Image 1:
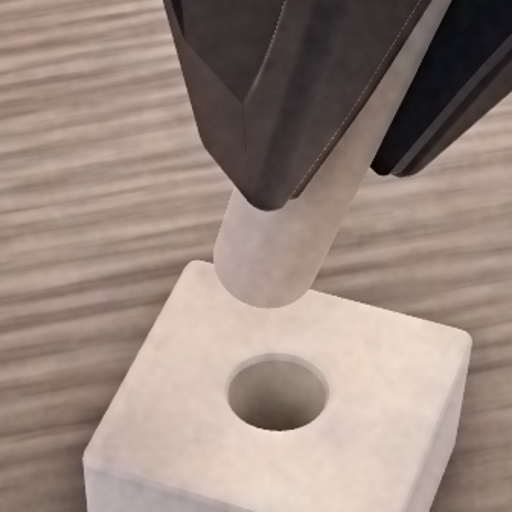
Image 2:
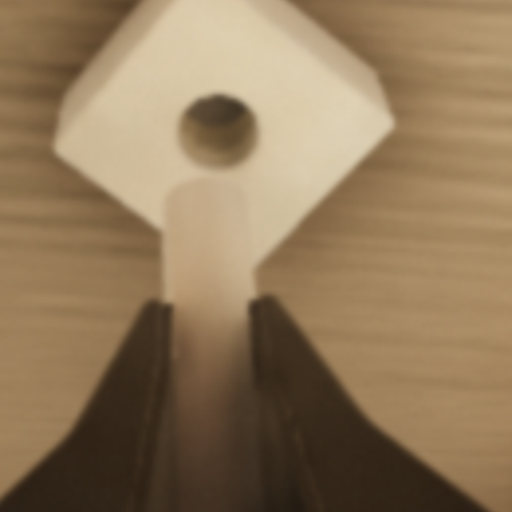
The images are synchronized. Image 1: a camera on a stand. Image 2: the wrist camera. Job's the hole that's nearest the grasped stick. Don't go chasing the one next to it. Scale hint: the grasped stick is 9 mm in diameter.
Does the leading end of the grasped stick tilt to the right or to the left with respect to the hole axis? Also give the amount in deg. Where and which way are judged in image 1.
9° left

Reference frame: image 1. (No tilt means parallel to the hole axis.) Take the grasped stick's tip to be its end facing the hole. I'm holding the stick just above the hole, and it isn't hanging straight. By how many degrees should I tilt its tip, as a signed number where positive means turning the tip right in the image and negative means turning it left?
9°

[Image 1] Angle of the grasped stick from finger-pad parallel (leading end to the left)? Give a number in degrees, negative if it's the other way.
0

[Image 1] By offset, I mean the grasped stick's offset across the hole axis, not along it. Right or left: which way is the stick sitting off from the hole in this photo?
left

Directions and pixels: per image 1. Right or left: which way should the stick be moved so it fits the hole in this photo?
right

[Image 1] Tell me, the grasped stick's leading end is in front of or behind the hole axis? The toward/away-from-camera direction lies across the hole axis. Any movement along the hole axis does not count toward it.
In front

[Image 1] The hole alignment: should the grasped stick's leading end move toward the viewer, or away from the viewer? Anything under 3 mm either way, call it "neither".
neither

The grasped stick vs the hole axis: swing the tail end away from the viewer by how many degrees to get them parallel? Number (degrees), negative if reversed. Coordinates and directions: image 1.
21

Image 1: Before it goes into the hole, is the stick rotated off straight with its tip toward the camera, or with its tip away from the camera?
It's rotated with its tip away from the camera.
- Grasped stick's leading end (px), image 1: (264, 262)
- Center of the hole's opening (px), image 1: (277, 388)
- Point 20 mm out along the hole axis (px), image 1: (283, 231)
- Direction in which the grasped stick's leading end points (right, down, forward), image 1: [-0.15, 0.41, 0.90]
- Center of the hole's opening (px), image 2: (218, 134)
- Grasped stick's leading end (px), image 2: (205, 203)
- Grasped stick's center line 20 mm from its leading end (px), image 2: (213, 367)
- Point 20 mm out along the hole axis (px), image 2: (223, 213)
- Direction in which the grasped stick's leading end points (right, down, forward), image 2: [-0.03, -0.68, 0.74]
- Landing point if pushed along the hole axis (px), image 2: (202, 137)
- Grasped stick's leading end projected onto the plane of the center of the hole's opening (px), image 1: (259, 395)

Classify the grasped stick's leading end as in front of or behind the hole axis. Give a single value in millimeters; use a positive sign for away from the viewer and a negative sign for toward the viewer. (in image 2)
0.2

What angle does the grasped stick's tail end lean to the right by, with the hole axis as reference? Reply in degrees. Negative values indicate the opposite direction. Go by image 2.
0

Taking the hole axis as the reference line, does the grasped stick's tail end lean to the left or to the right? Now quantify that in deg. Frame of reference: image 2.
0°
